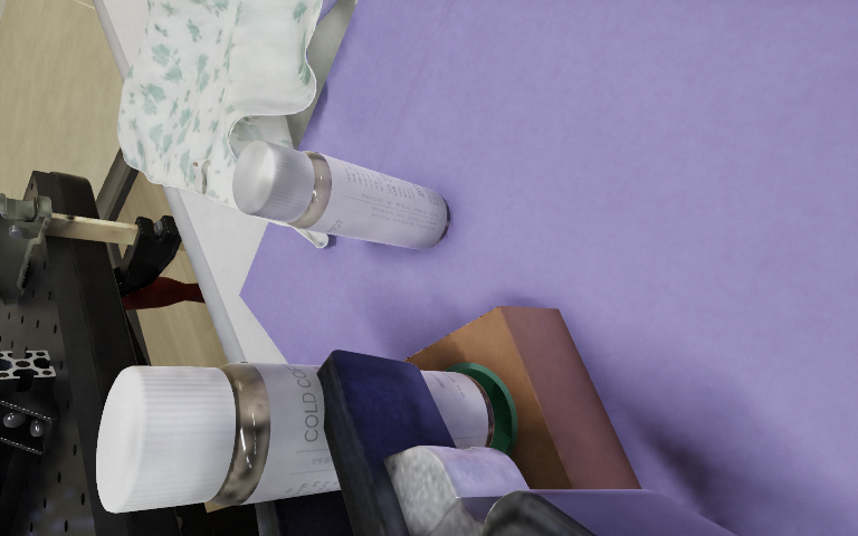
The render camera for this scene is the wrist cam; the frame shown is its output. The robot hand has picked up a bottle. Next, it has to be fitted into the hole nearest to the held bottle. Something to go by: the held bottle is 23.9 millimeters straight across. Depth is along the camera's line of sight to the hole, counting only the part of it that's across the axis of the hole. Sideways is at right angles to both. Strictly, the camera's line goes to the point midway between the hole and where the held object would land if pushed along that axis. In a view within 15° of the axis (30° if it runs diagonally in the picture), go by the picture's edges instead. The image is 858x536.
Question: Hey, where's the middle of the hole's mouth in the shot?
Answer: x=469, y=418

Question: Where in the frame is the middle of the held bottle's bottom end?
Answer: x=460, y=420

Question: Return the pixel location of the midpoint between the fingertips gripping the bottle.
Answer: x=332, y=412

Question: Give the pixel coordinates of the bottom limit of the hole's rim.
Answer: x=482, y=469

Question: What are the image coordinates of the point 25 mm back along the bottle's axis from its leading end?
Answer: x=385, y=423

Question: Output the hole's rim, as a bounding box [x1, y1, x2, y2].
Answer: [431, 368, 511, 469]

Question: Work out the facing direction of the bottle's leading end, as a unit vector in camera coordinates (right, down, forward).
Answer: [0.71, 0.17, 0.69]

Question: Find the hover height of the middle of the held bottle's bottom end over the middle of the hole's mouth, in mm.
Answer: 8.4 mm

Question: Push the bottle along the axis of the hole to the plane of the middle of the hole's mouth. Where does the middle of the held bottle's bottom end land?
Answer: x=479, y=415

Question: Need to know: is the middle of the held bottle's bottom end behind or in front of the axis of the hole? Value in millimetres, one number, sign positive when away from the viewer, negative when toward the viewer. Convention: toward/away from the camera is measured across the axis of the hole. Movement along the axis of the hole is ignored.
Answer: -3.3

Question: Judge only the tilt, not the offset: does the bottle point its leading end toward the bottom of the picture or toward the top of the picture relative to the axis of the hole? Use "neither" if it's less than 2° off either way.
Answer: Down

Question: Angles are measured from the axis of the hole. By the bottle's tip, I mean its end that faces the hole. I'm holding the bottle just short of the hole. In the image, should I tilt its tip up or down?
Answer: Up

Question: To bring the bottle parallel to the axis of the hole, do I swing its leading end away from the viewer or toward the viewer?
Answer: Away

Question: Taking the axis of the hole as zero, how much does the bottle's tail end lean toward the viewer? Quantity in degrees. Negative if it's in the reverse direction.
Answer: -4
